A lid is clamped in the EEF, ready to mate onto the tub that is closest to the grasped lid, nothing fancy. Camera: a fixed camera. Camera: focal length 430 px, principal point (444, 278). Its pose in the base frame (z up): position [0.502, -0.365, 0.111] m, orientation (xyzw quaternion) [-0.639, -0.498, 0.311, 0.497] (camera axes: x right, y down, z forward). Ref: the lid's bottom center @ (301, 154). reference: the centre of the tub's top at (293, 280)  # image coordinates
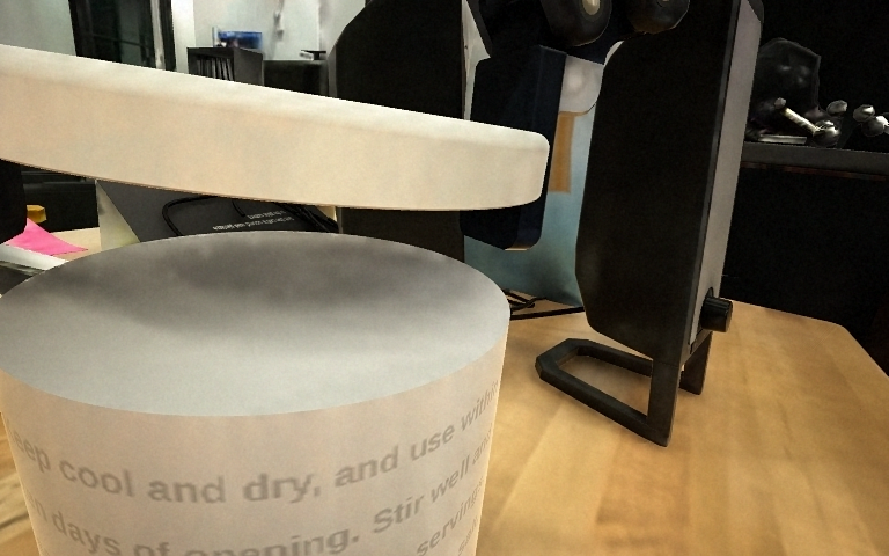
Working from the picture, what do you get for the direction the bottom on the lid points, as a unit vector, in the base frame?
[-0.04, -0.04, -1.00]
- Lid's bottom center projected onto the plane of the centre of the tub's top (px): (302, 271)
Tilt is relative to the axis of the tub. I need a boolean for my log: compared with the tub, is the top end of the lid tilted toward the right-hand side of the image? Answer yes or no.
yes
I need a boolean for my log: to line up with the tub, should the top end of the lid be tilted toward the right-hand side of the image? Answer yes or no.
no
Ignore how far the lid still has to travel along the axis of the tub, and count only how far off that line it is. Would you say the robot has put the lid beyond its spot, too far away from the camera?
Yes
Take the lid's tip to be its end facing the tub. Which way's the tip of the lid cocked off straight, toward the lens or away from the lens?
Away
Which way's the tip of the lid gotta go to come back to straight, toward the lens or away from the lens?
Toward
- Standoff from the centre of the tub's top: 20 mm
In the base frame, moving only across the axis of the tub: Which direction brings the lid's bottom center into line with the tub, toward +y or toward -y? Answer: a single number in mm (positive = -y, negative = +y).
1
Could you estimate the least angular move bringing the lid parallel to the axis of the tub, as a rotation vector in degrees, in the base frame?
[2, -2, 0]
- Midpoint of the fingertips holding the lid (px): (299, 295)
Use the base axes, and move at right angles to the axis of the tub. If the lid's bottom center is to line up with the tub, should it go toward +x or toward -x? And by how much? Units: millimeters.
+x, 5 mm
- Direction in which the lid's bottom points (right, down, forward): [-0.15, 0.93, 0.34]
